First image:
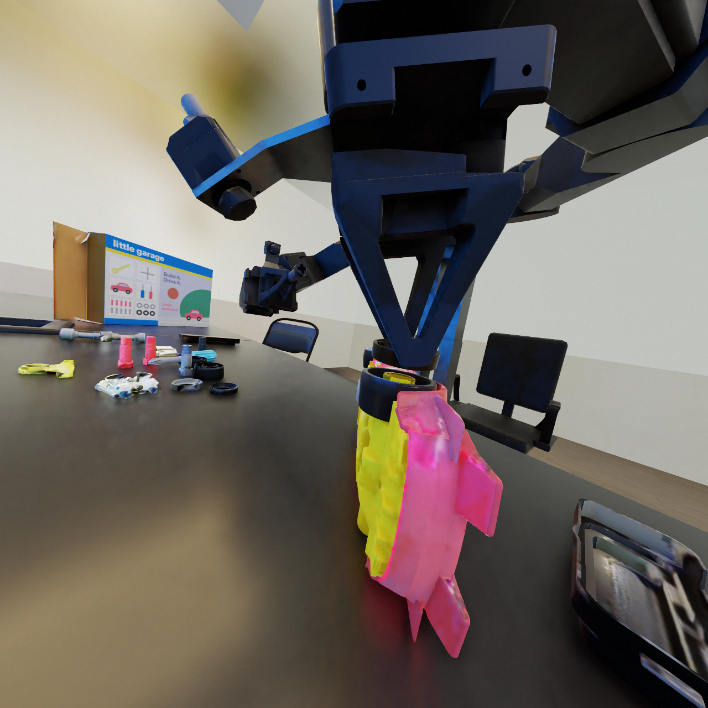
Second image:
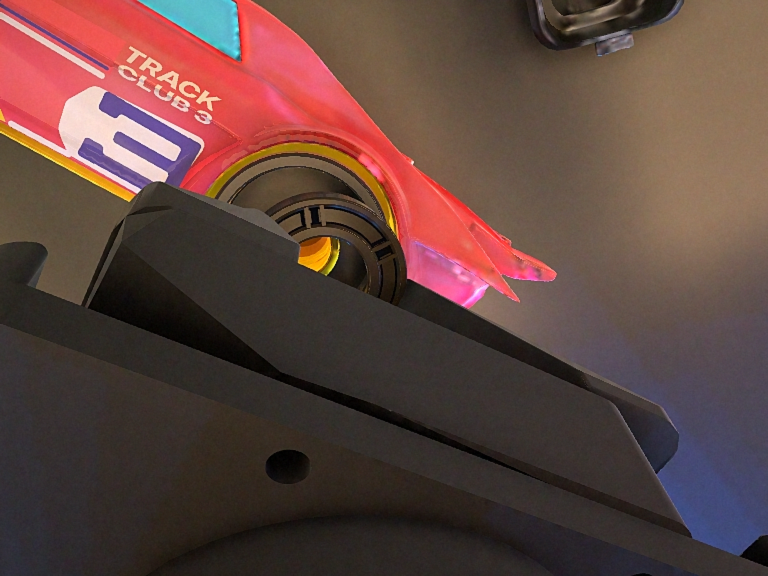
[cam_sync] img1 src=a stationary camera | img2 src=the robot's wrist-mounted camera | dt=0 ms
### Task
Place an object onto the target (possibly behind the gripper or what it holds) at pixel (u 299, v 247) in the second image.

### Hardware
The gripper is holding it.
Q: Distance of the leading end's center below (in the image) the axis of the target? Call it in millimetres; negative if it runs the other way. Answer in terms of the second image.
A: 3.8
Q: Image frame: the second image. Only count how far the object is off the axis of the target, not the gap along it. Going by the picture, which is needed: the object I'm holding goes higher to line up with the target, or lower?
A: higher
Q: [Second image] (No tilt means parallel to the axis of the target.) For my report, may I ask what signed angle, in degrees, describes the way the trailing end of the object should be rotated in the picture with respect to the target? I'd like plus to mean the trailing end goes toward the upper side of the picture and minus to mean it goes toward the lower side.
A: +4°
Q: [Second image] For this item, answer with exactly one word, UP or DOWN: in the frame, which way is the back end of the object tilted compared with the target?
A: DOWN
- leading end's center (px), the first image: [403, 360]
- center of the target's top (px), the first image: [399, 376]
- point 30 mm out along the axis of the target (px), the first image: [408, 328]
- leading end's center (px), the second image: [319, 271]
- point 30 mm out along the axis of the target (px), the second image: [296, 274]
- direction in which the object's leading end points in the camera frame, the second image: [-0.20, -0.31, 0.93]
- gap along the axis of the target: 11.1 mm
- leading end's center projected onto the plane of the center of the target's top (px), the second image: [319, 261]
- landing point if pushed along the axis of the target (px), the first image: [399, 377]
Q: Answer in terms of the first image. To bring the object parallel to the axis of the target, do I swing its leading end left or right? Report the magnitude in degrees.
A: right, 1°
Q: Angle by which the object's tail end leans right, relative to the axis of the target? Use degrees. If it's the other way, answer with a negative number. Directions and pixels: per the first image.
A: 1
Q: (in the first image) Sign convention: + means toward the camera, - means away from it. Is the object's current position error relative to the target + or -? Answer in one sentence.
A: The error is +.
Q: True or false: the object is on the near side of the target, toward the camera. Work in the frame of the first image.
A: True
